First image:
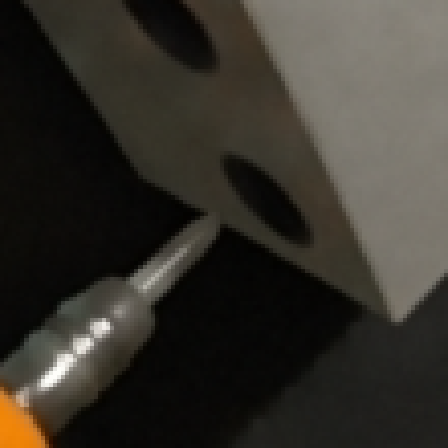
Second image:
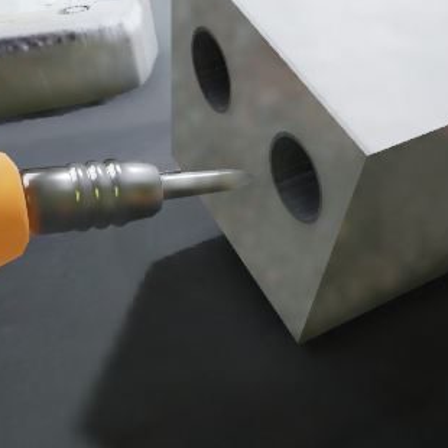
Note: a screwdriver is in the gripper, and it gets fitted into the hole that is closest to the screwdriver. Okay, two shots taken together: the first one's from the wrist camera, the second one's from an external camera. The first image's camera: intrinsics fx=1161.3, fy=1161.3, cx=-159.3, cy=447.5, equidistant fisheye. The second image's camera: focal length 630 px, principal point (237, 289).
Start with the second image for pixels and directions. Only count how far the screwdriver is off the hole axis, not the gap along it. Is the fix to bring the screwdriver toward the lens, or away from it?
Toward the lens, 2.1 mm.
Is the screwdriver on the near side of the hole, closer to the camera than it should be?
No
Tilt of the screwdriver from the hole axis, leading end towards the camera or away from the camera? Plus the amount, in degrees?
away, 3°
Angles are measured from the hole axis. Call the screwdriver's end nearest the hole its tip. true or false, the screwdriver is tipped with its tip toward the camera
false
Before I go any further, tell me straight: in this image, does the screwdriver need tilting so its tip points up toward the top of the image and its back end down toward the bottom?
Yes
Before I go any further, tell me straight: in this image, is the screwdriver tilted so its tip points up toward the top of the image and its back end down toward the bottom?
No
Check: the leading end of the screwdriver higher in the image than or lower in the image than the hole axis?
higher
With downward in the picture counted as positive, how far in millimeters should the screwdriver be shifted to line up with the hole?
+2.6 mm
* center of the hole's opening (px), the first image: (266, 200)
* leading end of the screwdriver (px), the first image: (221, 213)
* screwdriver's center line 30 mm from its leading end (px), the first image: (43, 385)
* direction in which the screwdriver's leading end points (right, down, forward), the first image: [0.73, -0.67, 0.13]
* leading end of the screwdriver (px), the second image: (252, 177)
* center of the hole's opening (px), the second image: (294, 178)
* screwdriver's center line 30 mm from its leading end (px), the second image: (58, 199)
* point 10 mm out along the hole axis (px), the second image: (239, 199)
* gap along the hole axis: 5.8 mm
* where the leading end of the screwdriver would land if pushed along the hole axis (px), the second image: (283, 165)
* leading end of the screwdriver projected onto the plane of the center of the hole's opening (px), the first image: (255, 180)
